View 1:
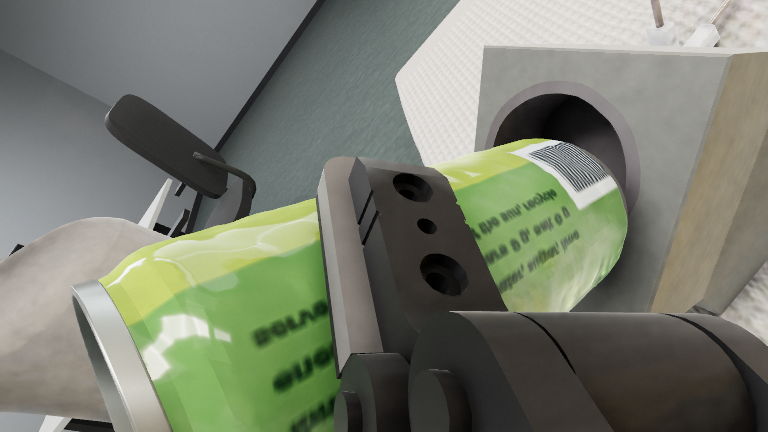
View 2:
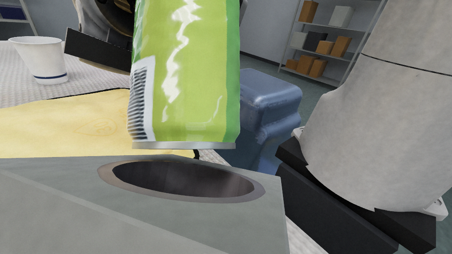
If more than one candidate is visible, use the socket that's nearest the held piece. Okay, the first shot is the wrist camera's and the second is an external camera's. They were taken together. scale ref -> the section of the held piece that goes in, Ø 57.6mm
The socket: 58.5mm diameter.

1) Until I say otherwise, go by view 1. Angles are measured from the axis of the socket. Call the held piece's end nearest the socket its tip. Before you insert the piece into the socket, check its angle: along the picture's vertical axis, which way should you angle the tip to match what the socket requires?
Down

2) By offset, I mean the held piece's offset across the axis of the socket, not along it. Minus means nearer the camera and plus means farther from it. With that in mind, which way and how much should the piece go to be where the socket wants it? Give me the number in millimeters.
+2.0 mm

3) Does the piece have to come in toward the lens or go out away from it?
out

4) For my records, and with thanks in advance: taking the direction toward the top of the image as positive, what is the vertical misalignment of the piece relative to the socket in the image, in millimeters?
-15.0 mm

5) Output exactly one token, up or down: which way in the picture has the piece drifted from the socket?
down

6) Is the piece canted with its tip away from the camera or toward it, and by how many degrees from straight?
Tip away from the camera, 9°

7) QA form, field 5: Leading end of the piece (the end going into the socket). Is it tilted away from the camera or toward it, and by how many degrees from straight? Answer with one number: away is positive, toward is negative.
9°
